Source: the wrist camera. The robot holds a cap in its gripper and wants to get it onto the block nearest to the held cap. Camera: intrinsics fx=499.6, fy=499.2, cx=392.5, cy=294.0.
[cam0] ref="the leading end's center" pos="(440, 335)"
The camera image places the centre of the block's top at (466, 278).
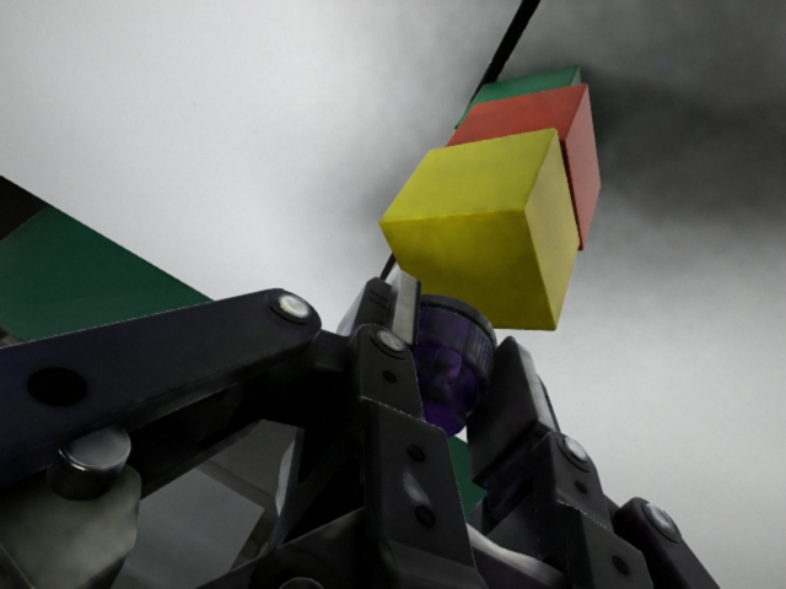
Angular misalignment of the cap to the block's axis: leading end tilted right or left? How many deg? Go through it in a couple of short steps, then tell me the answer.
Leading end at (440, 335)
20 mm back along its center line: (424, 390)
If it were straight, that would be at (414, 391)
The difference has a component of 8.8 px right
At about 3.91 px/mm, that's 8.8 / 3.91 = 2.3 mm
Its tail end leans asin(2.3 / 20) = 7° that way, so its leading end points left
Answer: left, 7°
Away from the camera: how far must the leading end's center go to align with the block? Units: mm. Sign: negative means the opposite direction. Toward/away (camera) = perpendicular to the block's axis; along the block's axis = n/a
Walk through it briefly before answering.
Leading end at (440, 335), block at (466, 278)
Gap along the axis ≈ 30.7 mm
Pushed straight on, it lands at (472, 266)
Its miss has a component of 13.3 px toward the camera
Scale that way ≈ 2.15 px/mm
Offset = 13.3 / 2.15 = 6.2 mm
Answer: 6.2
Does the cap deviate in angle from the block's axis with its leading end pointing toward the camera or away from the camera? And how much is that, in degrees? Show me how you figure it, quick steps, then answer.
Leading end at (440, 335)
20 mm back along its center line: (424, 390)
If it were straight, that would be at (414, 391)
The difference has a component of 4.5 px toward the camera
At about 1.94 px/mm, that's 4.5 / 1.94 = 2.3 mm
Its tail end leans asin(2.3 / 20) = 7° that way, so its leading end points away from the camera
Answer: away, 7°
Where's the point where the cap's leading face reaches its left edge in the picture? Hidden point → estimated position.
(387, 316)
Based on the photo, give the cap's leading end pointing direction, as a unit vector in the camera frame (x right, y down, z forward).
[0.27, -0.65, 0.71]
